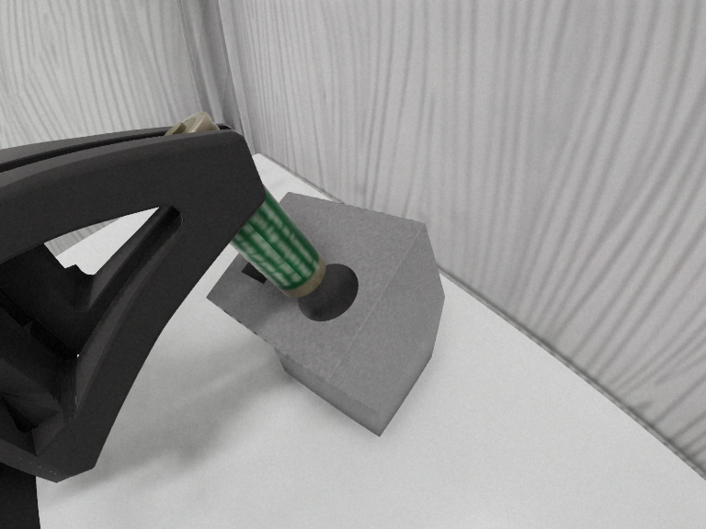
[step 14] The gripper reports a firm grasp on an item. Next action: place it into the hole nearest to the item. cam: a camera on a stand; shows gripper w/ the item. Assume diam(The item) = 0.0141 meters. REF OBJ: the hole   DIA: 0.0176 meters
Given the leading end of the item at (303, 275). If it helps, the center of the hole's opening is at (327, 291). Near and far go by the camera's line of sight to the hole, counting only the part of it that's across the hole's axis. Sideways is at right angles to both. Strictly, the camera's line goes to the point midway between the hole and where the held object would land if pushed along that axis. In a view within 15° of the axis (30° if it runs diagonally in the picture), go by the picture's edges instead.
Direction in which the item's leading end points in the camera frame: [0.39, 0.53, 0.75]
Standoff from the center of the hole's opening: 4.7 mm
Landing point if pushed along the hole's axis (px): (311, 284)
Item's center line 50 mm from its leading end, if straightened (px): (180, 126)
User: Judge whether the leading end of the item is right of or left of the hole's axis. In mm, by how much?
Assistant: Left, 2.0 mm
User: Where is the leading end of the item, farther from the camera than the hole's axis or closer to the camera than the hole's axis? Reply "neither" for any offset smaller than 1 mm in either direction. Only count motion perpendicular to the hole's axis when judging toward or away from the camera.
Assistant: Farther
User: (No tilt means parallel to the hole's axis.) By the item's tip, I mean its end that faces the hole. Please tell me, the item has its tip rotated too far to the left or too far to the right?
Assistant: Too far to the right.
